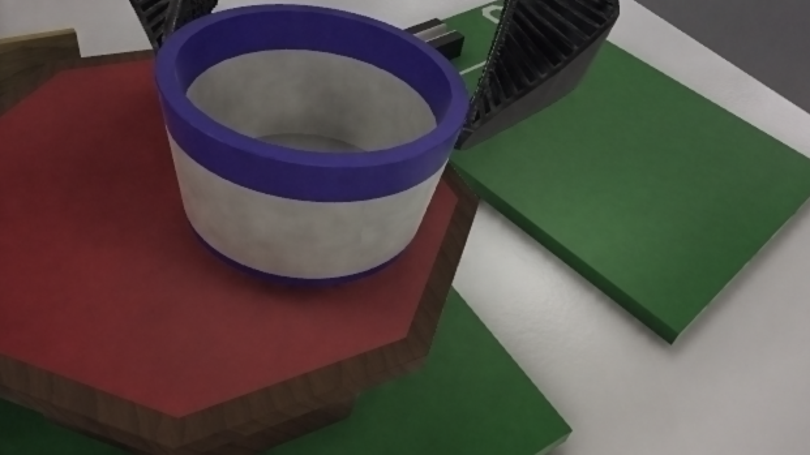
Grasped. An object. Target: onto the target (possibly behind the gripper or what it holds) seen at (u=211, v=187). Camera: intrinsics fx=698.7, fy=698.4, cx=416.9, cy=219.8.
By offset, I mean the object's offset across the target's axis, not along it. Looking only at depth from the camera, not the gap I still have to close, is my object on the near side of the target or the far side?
It's on the near side.

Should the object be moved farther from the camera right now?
Yes

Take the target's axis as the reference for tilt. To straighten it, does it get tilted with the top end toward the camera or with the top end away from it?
Top toward

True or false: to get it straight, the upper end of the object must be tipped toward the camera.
True

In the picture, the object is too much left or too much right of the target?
Too much right

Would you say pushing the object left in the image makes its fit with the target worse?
No
